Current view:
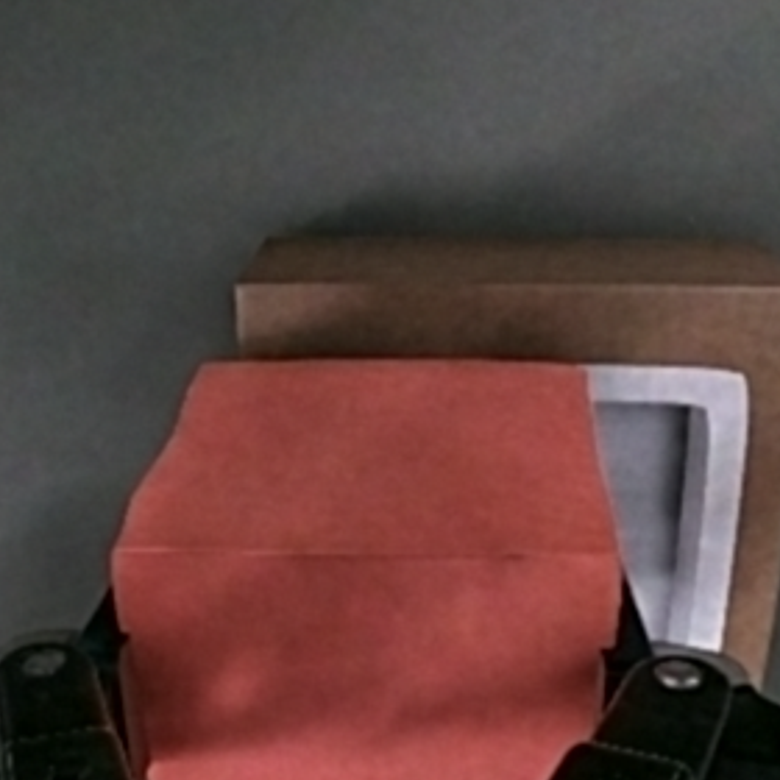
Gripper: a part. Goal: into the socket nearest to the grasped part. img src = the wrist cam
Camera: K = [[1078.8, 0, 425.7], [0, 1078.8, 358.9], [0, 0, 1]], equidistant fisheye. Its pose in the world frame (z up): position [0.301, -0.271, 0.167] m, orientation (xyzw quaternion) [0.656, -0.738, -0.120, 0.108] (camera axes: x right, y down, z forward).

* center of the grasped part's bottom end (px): (397, 523)
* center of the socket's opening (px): (521, 559)
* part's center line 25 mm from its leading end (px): (392, 604)
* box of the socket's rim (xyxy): [333, 399, 716, 697]
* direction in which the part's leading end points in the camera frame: [0.01, -0.36, 0.93]
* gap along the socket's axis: 5.8 mm
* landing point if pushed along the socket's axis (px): (398, 508)

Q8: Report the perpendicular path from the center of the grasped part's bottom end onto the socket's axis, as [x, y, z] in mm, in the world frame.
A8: [-13.1, -20.8, 0.0]

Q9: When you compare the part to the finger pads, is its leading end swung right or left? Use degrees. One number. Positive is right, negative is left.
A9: -1

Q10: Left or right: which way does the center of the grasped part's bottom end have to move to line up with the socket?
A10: right

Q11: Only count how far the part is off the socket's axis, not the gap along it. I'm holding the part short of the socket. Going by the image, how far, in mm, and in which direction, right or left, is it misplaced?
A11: 21.4 mm, left

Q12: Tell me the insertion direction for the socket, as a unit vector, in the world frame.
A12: [0.00, 0.00, -1.00]

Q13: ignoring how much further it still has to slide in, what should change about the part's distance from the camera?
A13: make it farther

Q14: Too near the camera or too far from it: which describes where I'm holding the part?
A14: Too near the camera.

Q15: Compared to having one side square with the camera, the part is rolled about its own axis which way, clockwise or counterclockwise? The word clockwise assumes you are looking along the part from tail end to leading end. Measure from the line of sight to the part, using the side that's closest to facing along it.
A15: counterclockwise

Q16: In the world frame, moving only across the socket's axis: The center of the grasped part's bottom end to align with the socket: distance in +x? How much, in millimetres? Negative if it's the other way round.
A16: -13.1

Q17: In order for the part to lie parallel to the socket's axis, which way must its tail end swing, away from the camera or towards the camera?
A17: towards

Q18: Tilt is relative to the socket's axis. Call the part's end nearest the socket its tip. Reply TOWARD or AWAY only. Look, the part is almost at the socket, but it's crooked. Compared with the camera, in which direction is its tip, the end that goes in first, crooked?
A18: TOWARD

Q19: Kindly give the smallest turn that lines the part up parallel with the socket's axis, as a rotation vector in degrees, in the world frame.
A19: [1, 2, 0]
